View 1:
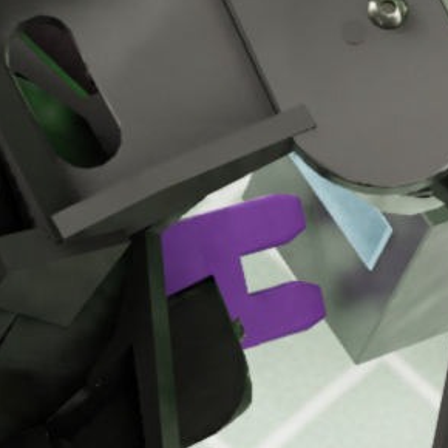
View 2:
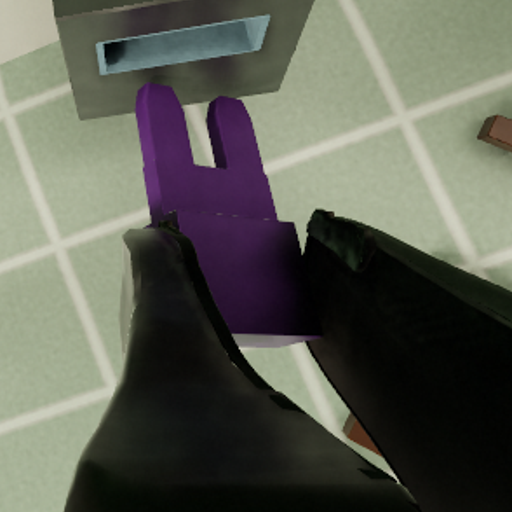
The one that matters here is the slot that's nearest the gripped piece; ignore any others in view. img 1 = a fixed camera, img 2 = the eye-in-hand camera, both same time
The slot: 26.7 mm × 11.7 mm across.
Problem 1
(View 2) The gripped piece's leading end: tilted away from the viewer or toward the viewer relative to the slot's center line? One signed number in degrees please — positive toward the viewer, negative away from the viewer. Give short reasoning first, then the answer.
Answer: If it were straight, the gripped piece would be seen about 67° from end-on
It's seen about 63° from end-on
Its tail end leans 67 - 63 = 4° toward the viewer, so its leading end points away from the viewer
So: -4

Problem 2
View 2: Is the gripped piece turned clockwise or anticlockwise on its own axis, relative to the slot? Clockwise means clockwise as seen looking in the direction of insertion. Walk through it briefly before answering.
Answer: Across its leading end, its midline runs from (139, 84) to (238, 102)
Matched to the slot, that would run from (129, 101) to (253, 84)
So it's rolled about 35° clockwise
So: Clockwise

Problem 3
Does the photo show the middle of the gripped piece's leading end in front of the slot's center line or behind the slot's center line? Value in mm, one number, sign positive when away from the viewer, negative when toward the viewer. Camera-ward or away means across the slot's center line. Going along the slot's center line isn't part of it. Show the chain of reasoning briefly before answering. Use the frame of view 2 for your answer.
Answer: View 2: leading end at (190, 93), slot at (180, 46)
View 1: leading end at (309, 256), slot at (339, 190)
Let g be the gap along the axis, d the offset away from view 2's camera, and s the offset to the right in view 2
s ≈ 0.1 mm
In view 2 it looks 9.4 mm out along the axis: 0.89 g + 0.45 d = 9.4
In view 1 it looks 9.9 mm across the axis (down is positive): 0.59 d + 0.81 s = 9.9
Solving: g = 2.1 mm, d = 16.6 mm
So: 16.6

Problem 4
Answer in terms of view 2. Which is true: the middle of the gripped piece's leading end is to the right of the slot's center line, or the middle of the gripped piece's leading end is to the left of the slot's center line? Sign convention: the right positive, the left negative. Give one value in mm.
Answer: 0.1

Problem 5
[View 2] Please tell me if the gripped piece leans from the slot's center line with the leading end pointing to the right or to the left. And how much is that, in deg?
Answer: 0 degrees

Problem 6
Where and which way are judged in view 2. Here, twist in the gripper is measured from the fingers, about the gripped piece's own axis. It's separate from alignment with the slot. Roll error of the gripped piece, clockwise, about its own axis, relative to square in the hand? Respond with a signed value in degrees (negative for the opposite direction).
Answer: 21
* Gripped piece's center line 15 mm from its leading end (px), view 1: (245, 274)
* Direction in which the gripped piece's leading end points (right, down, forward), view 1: [0.76, -0.23, 0.61]
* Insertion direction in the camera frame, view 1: [0.78, -0.28, 0.56]
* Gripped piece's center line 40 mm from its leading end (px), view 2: (232, 298)
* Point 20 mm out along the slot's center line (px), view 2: (202, 152)
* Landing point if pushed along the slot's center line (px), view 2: (188, 84)
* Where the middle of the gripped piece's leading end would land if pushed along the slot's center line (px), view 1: (318, 253)

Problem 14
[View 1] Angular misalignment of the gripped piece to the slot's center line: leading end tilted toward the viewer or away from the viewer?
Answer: Away
